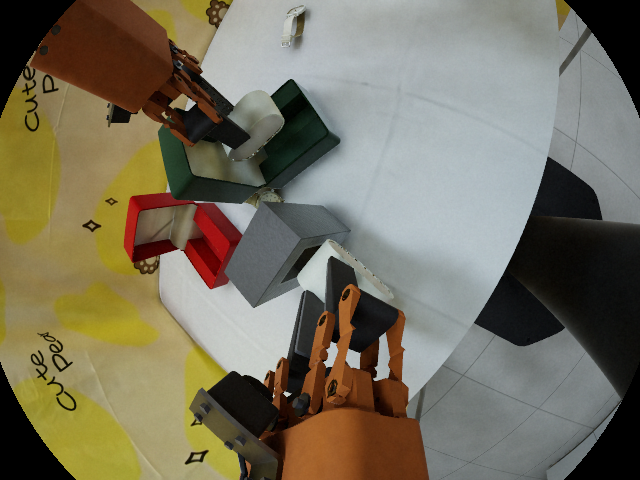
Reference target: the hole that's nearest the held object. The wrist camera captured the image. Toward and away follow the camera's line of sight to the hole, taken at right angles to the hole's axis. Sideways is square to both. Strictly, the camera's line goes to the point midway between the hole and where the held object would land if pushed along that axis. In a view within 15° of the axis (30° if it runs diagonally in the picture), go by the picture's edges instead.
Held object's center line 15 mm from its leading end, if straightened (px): (325, 268)
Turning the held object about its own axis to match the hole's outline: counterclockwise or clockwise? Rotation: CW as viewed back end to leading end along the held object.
Counterclockwise
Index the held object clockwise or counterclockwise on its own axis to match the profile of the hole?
Counterclockwise
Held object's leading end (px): (313, 256)
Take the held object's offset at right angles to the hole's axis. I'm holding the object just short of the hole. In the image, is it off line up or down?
up
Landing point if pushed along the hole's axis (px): (309, 252)
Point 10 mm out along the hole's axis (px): (310, 270)
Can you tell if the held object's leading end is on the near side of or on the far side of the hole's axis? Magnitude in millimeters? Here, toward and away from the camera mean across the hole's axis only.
Unclear from this view: somewhere between 13.0 mm to the near side and 2.0 mm to the far side. I'd look again from closer, or from another side.
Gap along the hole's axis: 5.2 mm
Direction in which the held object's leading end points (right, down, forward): [-0.71, -0.64, 0.28]
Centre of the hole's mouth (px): (303, 263)
